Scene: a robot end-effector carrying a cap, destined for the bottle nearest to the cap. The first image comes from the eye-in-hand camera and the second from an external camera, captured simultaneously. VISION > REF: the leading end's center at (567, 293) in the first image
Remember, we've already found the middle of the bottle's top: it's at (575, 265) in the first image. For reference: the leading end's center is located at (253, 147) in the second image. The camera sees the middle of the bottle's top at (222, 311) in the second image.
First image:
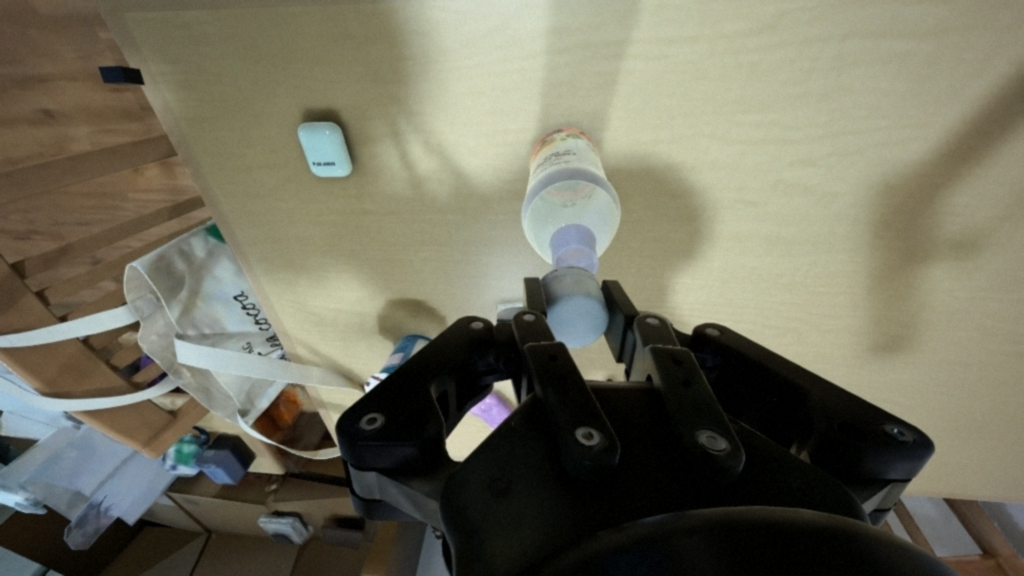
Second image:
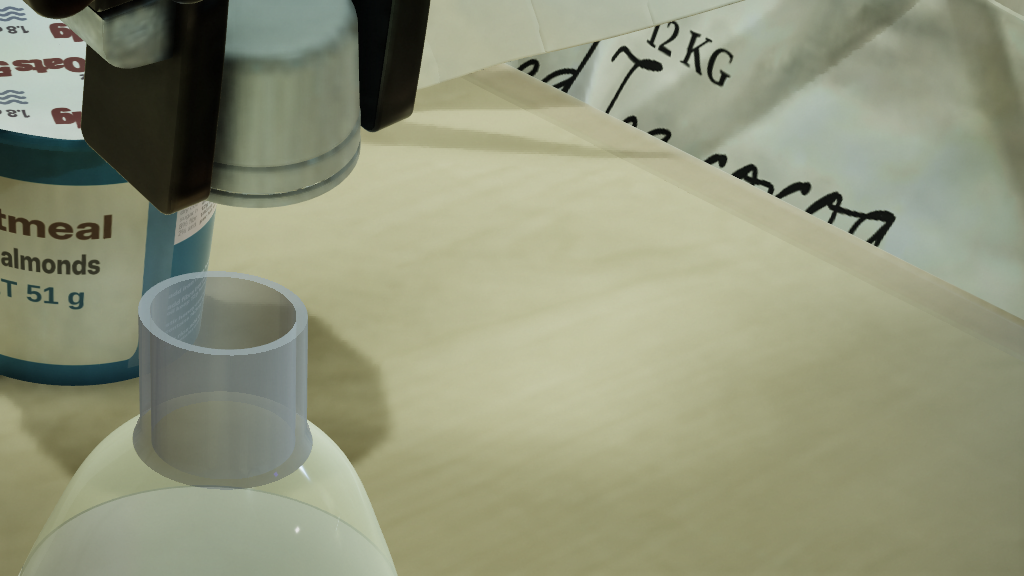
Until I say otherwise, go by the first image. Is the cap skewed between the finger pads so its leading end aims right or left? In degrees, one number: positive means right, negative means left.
0
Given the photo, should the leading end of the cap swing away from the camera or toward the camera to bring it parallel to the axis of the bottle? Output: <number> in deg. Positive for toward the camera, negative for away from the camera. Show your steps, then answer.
Leading end at (567, 293)
20 mm back along its center line: (573, 316)
If it were straight, that would be at (568, 320)
The difference has a component of 2.6 px toward the camera
At about 1.75 px/mm, that's 2.6 / 1.75 = 1.5 mm
Its rear end leans asin(1.5 / 20) = 4° that way, so its leading end points away from the camera
=> 4
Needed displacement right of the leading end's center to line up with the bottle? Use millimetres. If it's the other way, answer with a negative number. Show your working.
Leading end at (567, 293), bottle at (575, 265)
Gap along the axis ≈ 25.2 mm
Pushed straight on, it lands at (565, 266)
Its miss has a component of 9.9 px left
Scale that way ≈ 1.87 px/mm
Offset = 9.9 / 1.87 = 5.3 mm
=> 5.3
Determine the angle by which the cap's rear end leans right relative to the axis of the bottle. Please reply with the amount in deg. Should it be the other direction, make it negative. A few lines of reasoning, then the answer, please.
Leading end at (567, 293)
20 mm back along its center line: (573, 316)
If it were straight, that would be at (568, 320)
The difference has a component of 4.7 px right
At about 2.3 px/mm, that's 4.7 / 2.3 = 2.0 mm
Its rear end leans asin(2.0 / 20) = 6° that way, so its leading end points left
=> 6
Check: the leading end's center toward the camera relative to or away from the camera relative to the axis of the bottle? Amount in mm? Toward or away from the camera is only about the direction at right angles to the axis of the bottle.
0.1 mm away
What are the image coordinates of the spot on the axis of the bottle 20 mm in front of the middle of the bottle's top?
(577, 286)
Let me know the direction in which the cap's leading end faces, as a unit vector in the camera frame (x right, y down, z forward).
[0.00, -0.50, 0.87]
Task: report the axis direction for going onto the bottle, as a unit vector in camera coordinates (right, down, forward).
[0.09, -0.57, 0.81]
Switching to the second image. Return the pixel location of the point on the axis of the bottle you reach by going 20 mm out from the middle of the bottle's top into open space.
(228, 191)
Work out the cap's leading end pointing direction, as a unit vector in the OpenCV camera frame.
[-0.08, 0.80, 0.59]
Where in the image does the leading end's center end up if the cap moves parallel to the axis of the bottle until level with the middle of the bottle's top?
(246, 298)
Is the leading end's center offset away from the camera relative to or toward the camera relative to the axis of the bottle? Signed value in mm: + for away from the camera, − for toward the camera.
4.2
